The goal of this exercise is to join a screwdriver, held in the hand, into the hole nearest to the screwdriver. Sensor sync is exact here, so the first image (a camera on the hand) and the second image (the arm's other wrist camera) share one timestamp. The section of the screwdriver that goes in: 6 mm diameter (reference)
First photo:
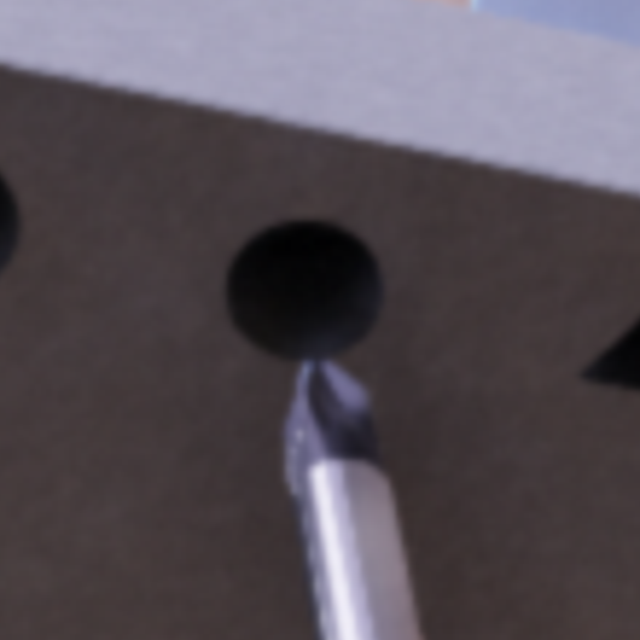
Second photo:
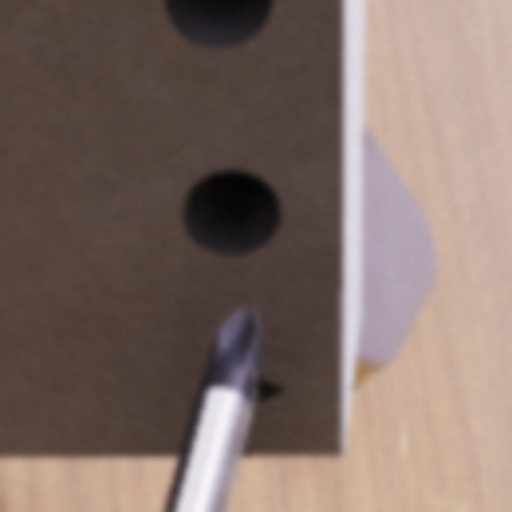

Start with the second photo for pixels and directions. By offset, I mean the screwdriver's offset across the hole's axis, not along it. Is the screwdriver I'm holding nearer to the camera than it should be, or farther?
It's nearer than it should be.

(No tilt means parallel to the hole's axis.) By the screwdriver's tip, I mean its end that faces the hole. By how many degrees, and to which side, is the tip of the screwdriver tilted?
3.9° to the right

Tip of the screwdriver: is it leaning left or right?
Right.

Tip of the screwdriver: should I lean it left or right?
Left.

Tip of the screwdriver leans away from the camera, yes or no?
No

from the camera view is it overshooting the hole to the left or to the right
to the right

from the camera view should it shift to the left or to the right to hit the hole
to the left
